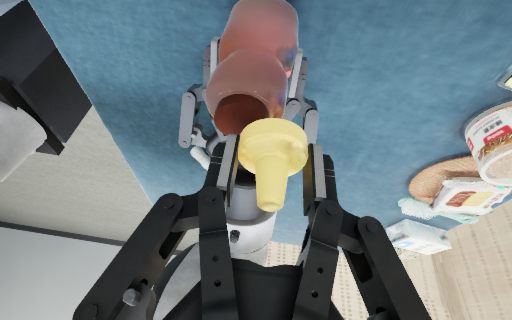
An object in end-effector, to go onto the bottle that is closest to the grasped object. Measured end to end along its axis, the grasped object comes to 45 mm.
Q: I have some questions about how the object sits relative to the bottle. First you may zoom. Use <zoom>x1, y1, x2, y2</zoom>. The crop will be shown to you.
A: <zoom>160, 60, 400, 300</zoom>
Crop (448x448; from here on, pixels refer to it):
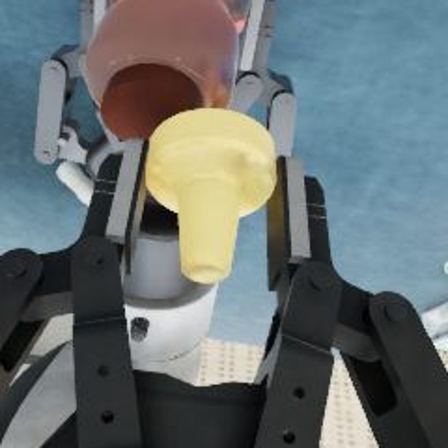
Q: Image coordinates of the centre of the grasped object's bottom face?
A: [211, 152]
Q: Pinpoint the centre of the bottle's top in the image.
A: [150, 119]
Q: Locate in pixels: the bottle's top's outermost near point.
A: [154, 81]
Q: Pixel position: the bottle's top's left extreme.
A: [99, 110]
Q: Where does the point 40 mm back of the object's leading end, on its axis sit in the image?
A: [204, 260]
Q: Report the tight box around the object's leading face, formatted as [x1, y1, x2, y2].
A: [148, 107, 274, 189]
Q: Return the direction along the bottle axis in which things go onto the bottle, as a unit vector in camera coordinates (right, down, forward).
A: [0.14, -0.81, 0.56]
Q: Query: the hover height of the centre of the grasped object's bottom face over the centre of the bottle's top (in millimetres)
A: 14.6 mm
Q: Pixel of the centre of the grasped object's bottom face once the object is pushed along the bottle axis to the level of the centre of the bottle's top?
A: [215, 120]
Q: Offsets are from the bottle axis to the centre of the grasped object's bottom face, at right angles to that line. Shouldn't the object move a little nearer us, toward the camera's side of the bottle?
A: No
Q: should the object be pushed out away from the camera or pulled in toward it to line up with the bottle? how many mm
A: pushed out away from the camera, 5.8 mm
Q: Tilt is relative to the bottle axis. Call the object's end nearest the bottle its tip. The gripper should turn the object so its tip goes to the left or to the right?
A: So the tip goes to the right.
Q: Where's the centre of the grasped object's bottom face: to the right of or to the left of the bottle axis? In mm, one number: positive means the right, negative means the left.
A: 22.7
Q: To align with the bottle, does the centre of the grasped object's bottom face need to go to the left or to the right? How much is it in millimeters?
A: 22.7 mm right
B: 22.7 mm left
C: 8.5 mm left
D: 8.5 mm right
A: B
